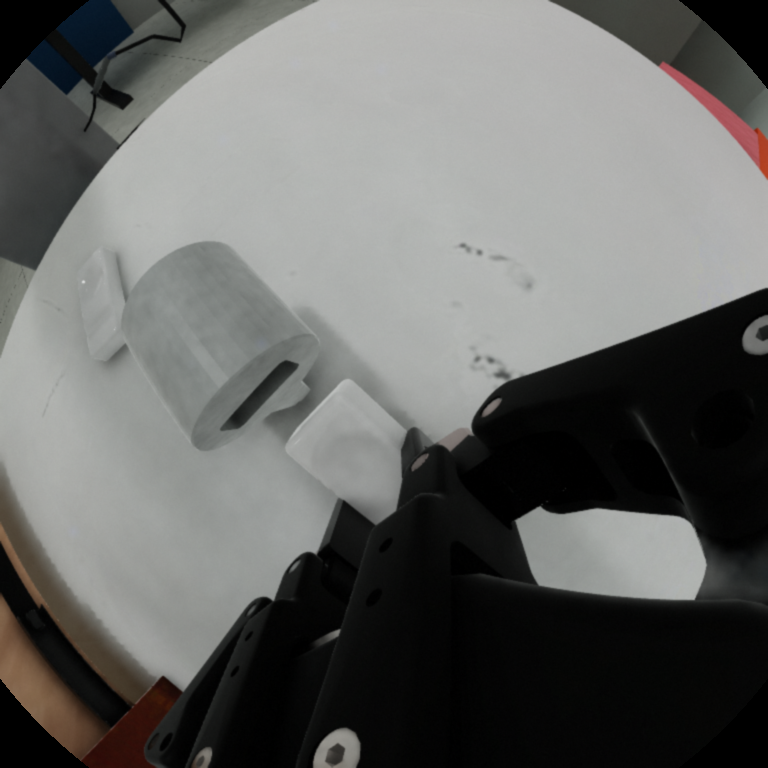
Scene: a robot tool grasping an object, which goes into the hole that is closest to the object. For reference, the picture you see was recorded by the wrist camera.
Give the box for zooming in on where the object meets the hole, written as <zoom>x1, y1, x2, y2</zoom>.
<zoom>170, 280, 460, 570</zoom>
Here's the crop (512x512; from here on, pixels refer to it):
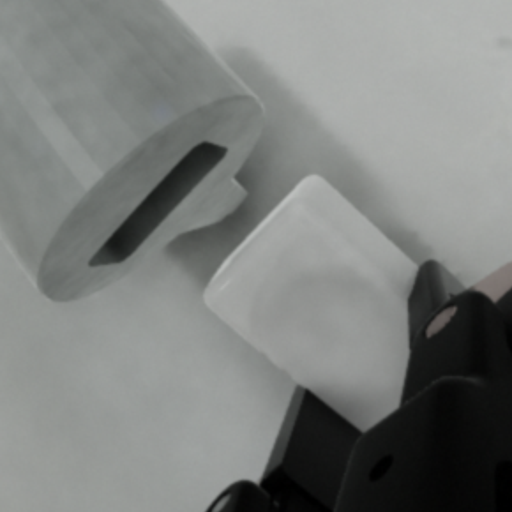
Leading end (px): [253, 233]
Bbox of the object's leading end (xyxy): [193, 167, 314, 298]
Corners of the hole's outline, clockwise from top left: [201, 138], [231, 149], [124, 262], [82, 268]
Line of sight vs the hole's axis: 72.9 degrees
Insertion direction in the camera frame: [-0.70, -0.71, 0.07]
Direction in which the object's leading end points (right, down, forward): [-0.72, -0.68, -0.14]
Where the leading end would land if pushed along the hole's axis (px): [201, 176]
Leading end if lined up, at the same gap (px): [210, 267]
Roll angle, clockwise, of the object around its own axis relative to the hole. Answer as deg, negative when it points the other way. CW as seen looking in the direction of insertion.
-18.7
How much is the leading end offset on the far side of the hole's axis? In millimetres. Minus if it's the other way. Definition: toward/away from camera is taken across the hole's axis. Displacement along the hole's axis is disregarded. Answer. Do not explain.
4.1
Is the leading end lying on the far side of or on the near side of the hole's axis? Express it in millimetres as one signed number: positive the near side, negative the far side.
-4.1
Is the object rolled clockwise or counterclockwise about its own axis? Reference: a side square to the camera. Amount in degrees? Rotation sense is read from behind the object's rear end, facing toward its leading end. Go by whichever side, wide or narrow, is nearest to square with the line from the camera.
Counterclockwise, 30.8 degrees
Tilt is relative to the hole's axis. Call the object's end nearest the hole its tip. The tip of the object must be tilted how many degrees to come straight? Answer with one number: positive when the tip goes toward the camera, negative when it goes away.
-11.5°
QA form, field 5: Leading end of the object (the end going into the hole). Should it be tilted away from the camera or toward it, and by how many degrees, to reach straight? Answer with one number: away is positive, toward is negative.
11.5°
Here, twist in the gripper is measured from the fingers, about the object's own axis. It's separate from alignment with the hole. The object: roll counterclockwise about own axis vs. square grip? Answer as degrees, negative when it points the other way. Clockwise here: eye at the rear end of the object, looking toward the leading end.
12.0
